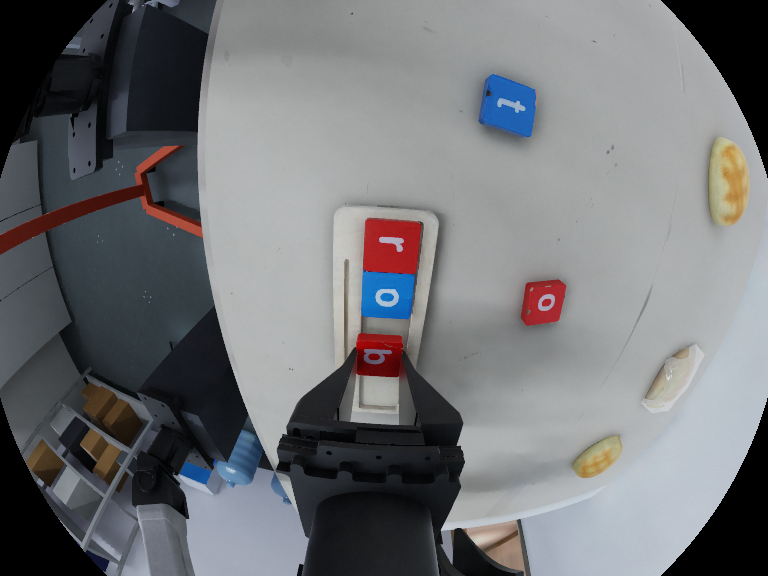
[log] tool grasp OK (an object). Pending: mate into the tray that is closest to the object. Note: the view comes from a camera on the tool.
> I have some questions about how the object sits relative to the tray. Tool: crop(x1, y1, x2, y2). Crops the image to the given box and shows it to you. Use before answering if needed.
crop(280, 200, 550, 470)
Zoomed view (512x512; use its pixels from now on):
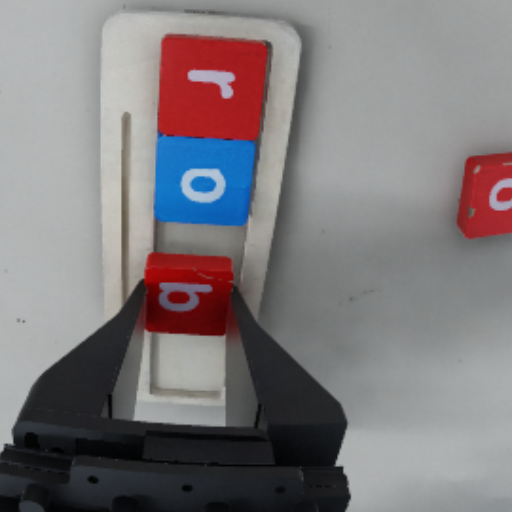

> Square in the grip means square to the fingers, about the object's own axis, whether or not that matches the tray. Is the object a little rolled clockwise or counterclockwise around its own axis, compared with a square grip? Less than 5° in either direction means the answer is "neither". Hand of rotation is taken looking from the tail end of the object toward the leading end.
neither

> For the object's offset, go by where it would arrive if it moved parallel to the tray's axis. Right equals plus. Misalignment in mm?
-2.5 mm

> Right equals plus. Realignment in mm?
2.5 mm

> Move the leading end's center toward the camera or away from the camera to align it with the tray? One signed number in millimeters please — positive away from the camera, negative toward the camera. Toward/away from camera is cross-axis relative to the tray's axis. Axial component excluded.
17.0

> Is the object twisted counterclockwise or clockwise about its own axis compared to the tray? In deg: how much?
1° counterclockwise

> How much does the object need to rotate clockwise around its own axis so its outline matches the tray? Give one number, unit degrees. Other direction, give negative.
1

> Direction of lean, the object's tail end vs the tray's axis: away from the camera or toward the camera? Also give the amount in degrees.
1° toward
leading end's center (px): (188, 288)
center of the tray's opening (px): (193, 317)
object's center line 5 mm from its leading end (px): (187, 296)
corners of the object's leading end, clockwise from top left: (146, 251), (233, 256), (225, 321), (146, 316)
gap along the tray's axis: 2.1 mm
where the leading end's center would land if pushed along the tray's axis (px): (188, 284)
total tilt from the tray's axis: 1°
